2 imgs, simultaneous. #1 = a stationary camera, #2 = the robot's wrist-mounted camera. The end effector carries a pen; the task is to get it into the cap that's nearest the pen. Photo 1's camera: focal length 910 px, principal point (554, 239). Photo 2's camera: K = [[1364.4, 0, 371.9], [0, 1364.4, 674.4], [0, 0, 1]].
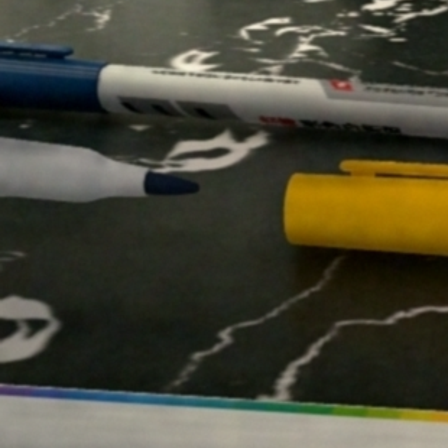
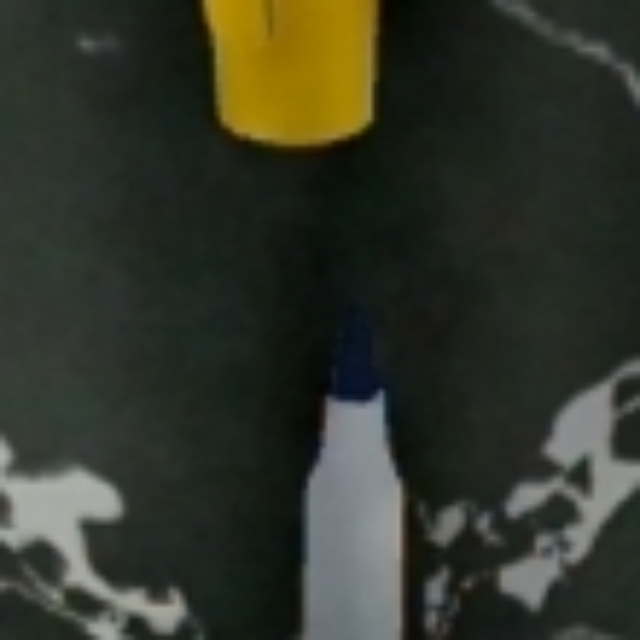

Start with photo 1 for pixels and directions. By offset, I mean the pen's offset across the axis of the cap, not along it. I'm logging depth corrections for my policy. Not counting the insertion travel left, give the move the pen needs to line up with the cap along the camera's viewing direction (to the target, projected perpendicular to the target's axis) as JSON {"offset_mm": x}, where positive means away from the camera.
{"offset_mm": 5.9}
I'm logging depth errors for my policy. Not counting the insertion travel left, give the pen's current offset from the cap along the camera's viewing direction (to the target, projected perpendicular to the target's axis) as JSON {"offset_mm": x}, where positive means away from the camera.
{"offset_mm": -5.9}
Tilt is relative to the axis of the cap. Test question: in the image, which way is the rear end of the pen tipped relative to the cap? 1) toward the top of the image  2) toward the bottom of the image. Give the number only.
1
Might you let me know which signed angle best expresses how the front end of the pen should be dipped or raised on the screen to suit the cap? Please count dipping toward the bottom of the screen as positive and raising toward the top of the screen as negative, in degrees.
-3.0°
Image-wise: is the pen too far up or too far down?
Too far up
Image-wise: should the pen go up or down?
Down
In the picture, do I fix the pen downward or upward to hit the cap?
Fix it downward in the picture.
